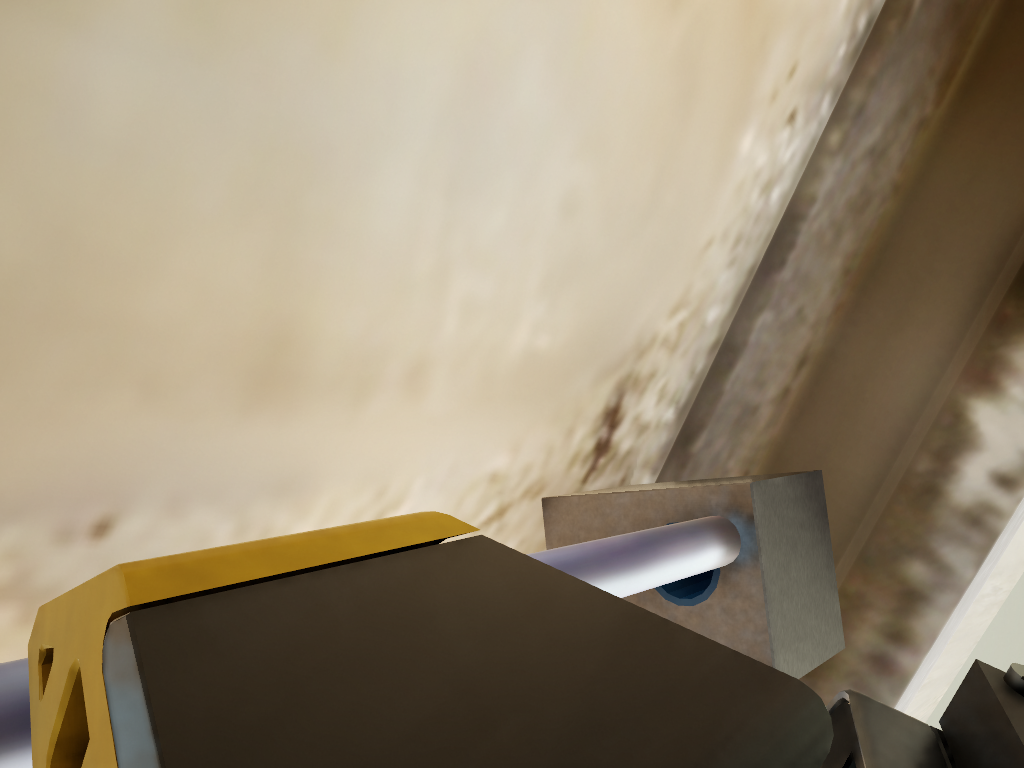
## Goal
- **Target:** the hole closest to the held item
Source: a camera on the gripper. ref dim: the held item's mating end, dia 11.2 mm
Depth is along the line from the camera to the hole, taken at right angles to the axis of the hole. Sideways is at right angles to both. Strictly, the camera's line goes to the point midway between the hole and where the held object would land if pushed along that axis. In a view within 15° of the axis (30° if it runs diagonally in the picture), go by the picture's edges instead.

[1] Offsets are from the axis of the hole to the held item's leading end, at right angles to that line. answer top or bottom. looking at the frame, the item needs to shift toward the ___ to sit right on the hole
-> bottom
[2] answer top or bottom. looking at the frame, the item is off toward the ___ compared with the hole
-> top
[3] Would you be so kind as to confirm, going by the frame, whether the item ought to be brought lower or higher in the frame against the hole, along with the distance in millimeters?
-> Lower, 2.7 mm
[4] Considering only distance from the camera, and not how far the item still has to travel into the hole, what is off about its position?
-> It is too close to the camera
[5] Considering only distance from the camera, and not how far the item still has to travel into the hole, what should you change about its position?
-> Move it farther from the camera
